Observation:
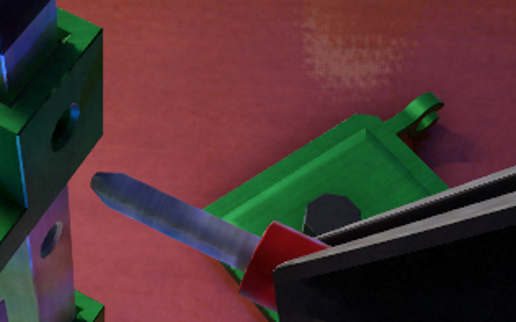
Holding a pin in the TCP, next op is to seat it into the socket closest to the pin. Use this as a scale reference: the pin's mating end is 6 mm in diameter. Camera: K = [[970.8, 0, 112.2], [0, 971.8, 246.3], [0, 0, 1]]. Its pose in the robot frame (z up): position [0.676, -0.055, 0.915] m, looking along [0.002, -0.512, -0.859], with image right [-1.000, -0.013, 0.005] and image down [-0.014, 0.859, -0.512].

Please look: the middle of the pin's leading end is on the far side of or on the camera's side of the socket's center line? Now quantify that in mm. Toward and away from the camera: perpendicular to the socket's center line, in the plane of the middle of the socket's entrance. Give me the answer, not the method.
3.7 mm to the far side
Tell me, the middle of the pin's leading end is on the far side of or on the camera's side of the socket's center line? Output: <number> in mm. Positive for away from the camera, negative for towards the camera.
3.7
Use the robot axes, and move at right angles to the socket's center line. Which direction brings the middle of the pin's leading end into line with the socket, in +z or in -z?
+z
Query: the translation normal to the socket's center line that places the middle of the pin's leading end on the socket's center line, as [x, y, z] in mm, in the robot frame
[-1.5, -2.3, 5.9]
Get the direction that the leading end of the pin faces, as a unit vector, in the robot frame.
[0.88, -0.47, 0.03]
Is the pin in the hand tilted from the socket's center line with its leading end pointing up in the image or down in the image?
down
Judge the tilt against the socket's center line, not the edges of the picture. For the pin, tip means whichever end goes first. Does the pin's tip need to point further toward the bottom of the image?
No
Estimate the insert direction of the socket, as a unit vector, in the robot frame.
[0.86, -0.50, 0.02]
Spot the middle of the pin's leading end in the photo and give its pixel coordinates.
(93, 179)
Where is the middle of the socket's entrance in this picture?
(64, 127)
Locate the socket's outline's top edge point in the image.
(73, 107)
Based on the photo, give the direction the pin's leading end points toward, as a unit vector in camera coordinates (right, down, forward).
[-0.88, -0.43, 0.22]
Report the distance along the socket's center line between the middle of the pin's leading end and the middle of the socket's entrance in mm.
7.1 mm
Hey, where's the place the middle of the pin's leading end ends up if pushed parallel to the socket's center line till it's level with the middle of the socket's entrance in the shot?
(55, 160)
